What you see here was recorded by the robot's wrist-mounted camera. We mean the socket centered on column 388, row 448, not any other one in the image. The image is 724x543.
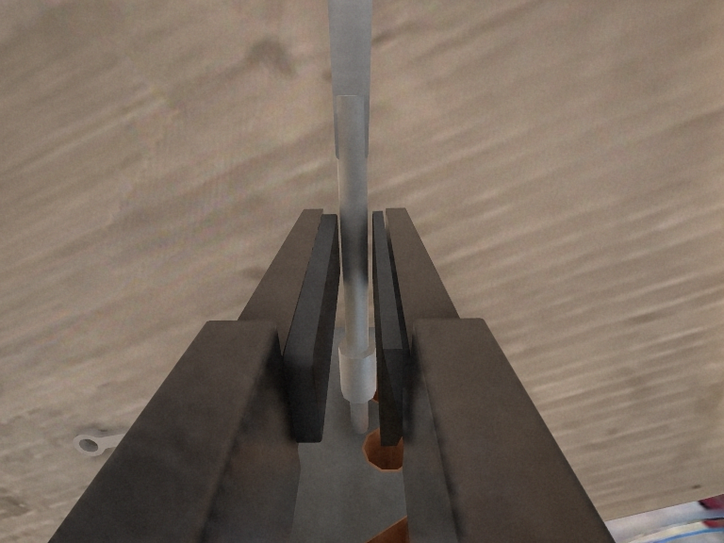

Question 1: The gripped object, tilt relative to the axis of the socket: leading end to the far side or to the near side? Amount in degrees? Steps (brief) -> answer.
If it were straight, the gripped object would be seen about 42° from end-on
It's seen about 36° from end-on
Its tail end leans 42 - 36 = 6° to the near side, so its leading end points to the far side
=> Far side, 6°
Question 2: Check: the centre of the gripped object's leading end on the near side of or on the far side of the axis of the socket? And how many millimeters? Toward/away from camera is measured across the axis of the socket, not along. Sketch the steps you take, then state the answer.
Leading end at x=359, y=426, socket at x=388, y=448
Gap along the axis ≈ 1.4 mm
Pushed straight in, it lands at x=359, y=430
Its miss has a component of 17.0 px to the far side
Scale that way ≈ 3.05 px/mm
Offset = 17.0 / 3.05 = 5.6 mm
=> Far side, 5.6 mm
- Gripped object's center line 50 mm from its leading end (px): x=356, y=274
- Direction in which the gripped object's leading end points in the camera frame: [0.01, 0.87, 0.50]
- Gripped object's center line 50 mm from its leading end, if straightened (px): x=358, y=263
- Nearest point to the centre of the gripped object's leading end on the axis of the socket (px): x=388, y=444
